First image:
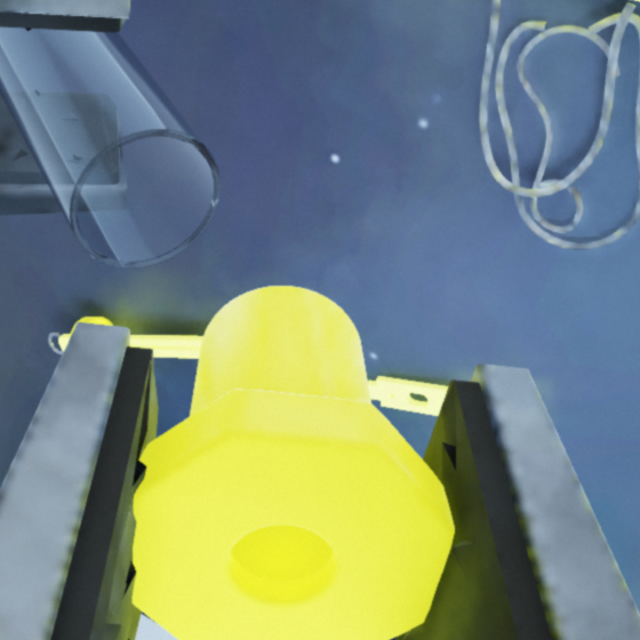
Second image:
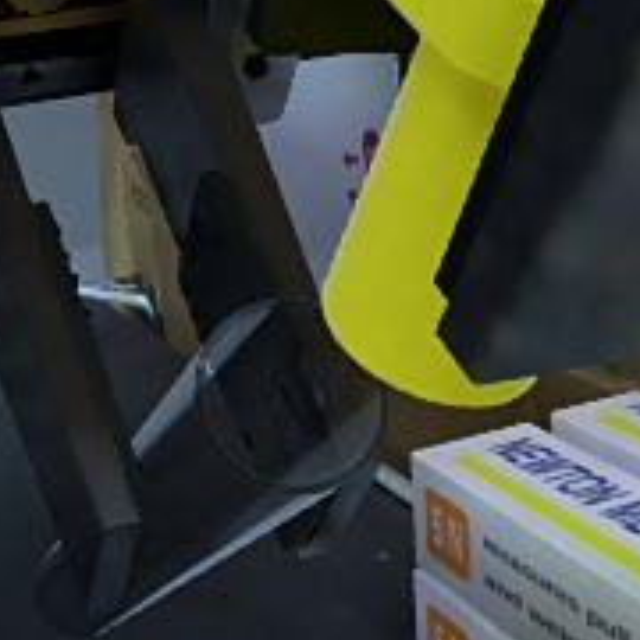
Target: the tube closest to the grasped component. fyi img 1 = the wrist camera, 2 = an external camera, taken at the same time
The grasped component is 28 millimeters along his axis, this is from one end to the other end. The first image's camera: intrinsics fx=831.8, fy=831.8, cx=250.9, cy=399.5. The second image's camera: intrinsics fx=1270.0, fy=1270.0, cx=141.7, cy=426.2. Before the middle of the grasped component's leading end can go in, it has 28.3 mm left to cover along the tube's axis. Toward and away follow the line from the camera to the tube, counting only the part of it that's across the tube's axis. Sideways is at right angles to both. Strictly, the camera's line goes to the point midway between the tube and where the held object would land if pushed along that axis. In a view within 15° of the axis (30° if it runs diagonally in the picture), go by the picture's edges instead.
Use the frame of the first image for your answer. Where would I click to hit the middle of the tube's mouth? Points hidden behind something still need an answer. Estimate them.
[148, 204]
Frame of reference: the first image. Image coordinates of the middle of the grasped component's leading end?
[280, 355]
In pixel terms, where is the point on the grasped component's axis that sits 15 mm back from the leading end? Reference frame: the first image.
[281, 449]
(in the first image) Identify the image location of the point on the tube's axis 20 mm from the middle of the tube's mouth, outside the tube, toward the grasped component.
[216, 310]
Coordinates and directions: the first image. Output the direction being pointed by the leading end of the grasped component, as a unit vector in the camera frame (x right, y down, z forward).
[0.03, -0.57, 0.82]
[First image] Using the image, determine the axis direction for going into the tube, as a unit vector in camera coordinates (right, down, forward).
[-0.42, -0.69, 0.59]
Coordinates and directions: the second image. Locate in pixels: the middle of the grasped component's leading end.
[429, 329]
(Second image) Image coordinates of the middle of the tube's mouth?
[294, 394]
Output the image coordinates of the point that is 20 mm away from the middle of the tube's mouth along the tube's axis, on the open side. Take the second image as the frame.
[371, 323]
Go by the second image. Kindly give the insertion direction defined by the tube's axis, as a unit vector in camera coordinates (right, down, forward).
[-0.18, 0.25, 0.95]
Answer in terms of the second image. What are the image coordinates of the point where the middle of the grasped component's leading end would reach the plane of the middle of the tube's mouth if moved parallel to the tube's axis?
[306, 428]
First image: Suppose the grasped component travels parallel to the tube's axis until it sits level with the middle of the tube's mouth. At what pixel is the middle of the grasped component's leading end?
[175, 199]
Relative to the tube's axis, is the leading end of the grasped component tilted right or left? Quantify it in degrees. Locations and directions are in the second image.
3.3 deg left
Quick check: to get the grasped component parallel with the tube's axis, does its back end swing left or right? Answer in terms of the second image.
Left
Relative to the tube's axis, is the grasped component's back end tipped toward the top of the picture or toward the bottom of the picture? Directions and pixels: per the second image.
Up
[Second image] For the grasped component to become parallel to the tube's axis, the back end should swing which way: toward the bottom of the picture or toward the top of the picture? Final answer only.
Down
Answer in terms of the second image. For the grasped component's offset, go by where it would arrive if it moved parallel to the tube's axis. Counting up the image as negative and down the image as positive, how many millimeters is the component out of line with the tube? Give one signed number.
+3.2 mm
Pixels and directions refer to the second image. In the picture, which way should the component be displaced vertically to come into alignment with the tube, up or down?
Up
